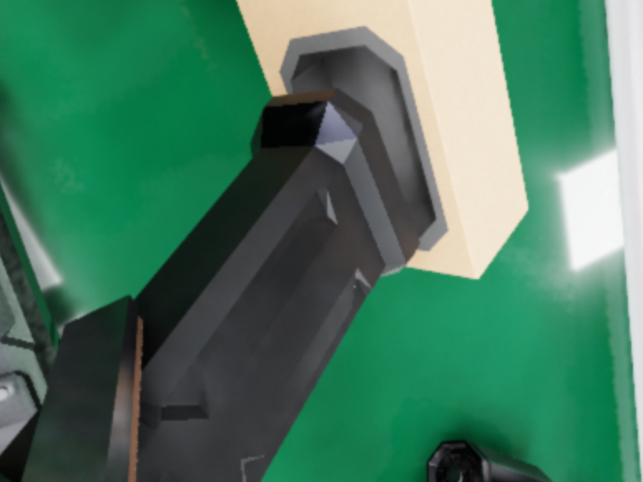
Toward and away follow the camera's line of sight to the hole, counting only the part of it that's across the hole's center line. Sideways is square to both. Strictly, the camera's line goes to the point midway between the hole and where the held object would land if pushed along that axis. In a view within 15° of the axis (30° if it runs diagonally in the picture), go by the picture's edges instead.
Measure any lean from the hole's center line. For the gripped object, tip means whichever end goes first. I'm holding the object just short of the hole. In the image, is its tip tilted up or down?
Up
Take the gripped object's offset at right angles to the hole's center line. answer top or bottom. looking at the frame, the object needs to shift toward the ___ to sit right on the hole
top
